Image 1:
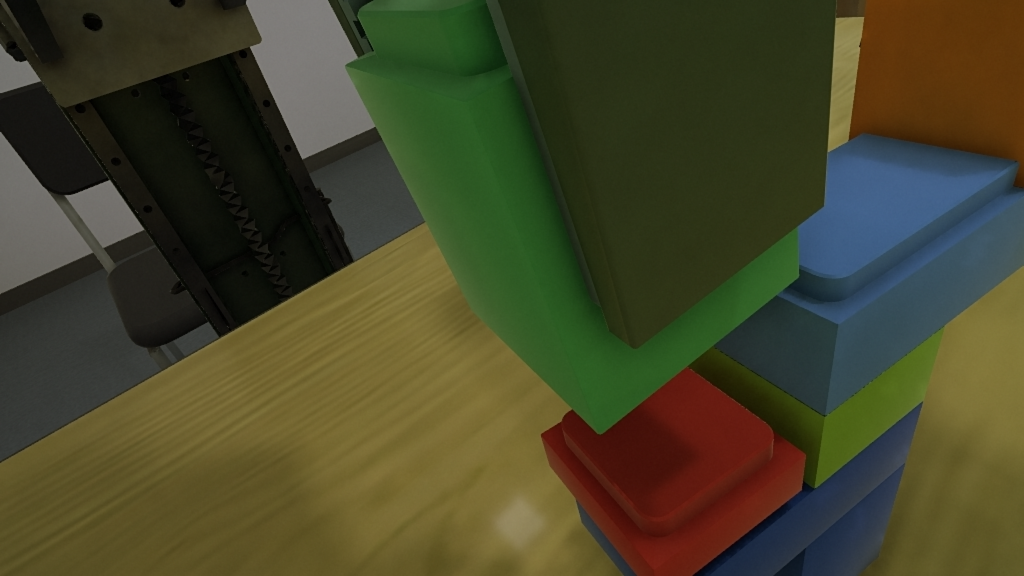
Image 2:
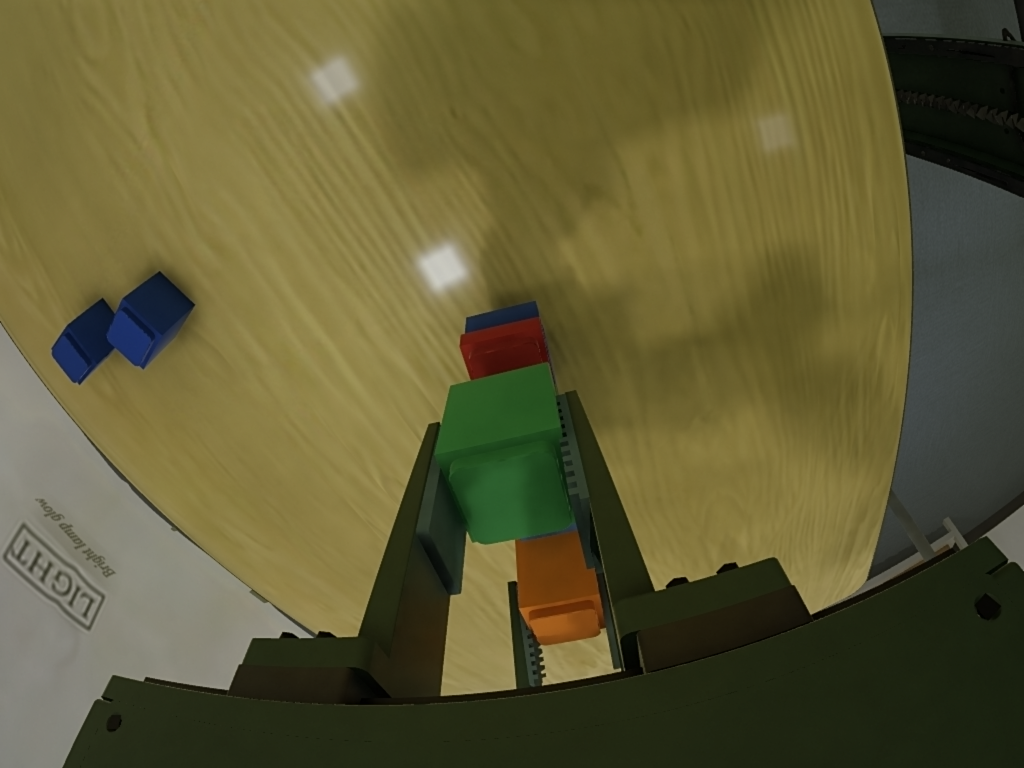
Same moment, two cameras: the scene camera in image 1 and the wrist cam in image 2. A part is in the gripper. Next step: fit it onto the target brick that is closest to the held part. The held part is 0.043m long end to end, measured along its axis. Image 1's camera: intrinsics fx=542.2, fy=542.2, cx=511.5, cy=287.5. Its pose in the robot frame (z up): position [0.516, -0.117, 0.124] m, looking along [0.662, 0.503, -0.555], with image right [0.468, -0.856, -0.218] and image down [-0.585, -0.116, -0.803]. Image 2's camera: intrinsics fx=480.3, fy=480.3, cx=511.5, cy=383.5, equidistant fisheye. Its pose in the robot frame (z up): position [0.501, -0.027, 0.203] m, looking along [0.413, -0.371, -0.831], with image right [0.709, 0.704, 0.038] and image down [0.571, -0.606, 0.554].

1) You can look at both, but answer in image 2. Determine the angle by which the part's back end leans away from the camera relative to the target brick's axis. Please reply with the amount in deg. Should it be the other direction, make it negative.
-7

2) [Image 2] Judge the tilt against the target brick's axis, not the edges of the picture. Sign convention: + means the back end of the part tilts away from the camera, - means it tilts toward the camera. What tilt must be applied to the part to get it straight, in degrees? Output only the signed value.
+7

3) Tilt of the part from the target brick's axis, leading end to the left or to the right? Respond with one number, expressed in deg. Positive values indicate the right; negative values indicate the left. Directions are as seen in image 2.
+1

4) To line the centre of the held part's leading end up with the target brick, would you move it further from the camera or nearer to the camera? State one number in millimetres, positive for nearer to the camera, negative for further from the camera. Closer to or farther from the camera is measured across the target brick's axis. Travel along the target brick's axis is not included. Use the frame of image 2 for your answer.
-5

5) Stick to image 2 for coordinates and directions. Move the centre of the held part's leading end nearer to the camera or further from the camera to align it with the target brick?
Further

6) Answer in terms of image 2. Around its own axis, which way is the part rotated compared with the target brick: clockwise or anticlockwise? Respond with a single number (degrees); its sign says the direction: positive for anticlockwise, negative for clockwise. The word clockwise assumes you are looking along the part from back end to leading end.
+1
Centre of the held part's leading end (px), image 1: (617,296)
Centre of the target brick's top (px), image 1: (660,425)
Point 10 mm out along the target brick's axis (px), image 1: (656,384)
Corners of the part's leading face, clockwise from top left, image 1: (471,310), (627,204), (800,277), (600,437)
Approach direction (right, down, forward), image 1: [0.22, 0.80, 0.56]
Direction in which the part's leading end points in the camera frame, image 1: [0.33, 0.74, 0.59]
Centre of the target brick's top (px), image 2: (509,378)
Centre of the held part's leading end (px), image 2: (511,416)
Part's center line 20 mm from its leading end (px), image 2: (511,450)
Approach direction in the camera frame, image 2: [-0.04, -0.55, 0.83]
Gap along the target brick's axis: 30 mm
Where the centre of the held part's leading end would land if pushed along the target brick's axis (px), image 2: (508,367)
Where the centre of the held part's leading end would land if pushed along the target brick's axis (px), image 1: (636,438)

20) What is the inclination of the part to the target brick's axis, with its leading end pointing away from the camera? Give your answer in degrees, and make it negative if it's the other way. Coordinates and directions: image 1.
+4

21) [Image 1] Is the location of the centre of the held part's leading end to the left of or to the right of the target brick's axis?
Left
